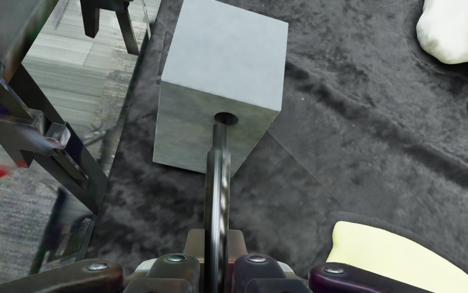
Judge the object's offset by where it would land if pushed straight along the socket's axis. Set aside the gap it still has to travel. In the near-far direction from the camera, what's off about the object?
It's too far from the camera.
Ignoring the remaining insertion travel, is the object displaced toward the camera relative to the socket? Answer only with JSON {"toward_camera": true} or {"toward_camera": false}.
{"toward_camera": false}
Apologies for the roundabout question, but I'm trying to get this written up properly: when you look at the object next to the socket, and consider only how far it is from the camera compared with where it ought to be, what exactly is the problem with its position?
It's too far from the camera
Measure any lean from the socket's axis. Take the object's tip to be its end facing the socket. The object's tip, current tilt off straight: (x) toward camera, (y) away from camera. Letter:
x
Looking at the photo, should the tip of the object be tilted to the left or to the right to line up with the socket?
To the right.
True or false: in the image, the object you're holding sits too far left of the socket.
True
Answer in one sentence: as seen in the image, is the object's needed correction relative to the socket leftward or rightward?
Its needed correction is rightward.
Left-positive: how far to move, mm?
-2.2 mm
